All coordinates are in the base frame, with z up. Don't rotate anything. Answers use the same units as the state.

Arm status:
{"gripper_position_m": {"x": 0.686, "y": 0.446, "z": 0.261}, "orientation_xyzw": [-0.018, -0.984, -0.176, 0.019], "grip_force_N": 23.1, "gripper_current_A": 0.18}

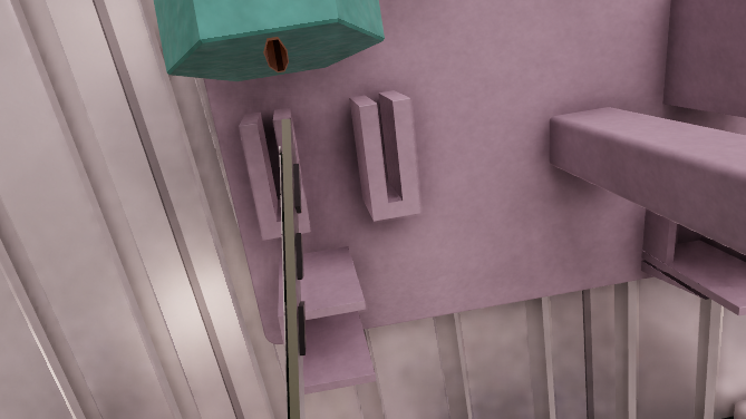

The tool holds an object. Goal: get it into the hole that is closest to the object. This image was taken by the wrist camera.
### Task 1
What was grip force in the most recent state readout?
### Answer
23.1 N

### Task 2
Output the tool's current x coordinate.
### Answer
0.686 m

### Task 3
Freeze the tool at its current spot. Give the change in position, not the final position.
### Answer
{"x": 0.000, "y": 0.000, "z": 0.000}
